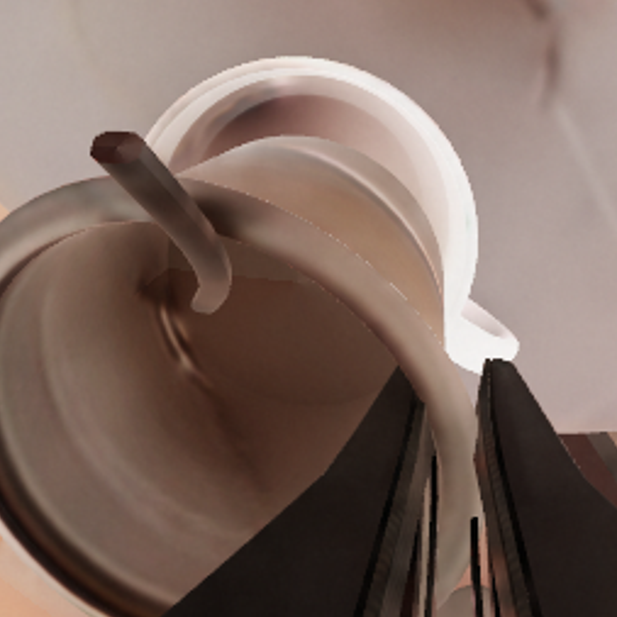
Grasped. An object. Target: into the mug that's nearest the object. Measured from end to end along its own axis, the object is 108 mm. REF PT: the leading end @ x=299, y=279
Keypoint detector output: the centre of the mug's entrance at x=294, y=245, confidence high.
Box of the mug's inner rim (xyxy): [127, 68, 467, 402]
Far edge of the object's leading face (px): x=266, y=397
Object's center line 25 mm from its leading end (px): x=275, y=318
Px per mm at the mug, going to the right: 3.6

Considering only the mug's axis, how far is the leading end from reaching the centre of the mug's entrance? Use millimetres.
Hard to tell from this far: about 6 to 27 mm. A closer look would help.
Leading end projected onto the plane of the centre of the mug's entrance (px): x=305, y=256
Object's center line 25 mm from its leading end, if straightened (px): x=290, y=314

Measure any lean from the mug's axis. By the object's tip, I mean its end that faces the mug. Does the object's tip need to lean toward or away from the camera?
It needs to lean away from the camera.

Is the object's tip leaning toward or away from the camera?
It's leaning toward the camera.

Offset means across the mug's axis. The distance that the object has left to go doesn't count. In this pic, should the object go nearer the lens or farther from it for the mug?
Nearer

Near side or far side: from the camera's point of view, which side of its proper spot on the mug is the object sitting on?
Far side

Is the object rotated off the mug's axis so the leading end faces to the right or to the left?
Right

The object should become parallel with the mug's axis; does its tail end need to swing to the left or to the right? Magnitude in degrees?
7 degrees right
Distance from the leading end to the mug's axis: 4.3 mm
